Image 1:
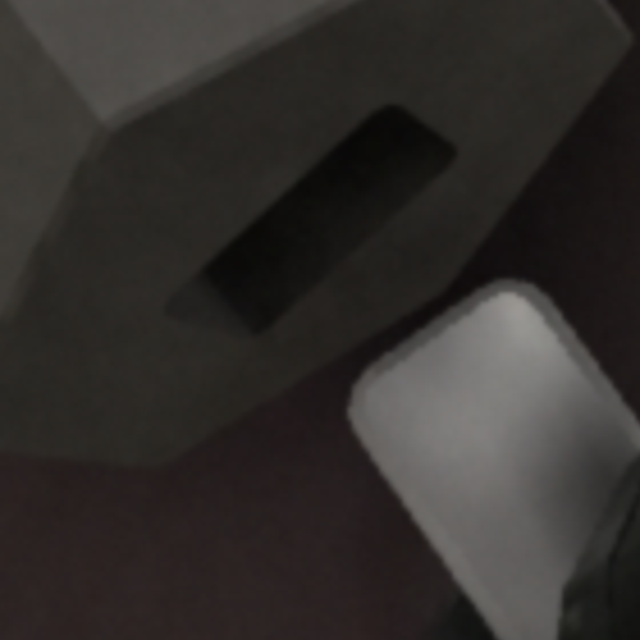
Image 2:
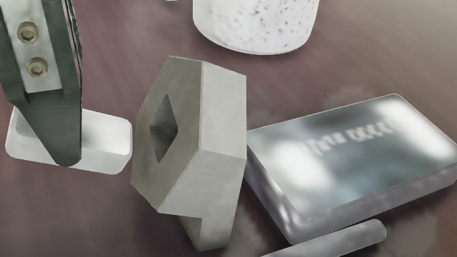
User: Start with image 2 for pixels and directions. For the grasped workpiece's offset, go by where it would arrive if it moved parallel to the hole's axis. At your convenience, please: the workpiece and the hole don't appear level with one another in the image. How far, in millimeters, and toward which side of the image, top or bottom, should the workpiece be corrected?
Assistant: Toward the top, 11 mm
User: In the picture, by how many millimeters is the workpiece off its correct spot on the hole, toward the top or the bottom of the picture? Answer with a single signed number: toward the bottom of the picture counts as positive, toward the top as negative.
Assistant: +11 mm
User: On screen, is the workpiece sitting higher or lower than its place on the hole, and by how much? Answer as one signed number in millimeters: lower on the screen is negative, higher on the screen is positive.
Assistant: -11 mm
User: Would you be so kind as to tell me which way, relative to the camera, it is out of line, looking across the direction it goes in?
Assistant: Away from the camera
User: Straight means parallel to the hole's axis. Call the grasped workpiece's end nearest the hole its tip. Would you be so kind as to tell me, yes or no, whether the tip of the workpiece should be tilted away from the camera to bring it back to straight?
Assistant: Yes
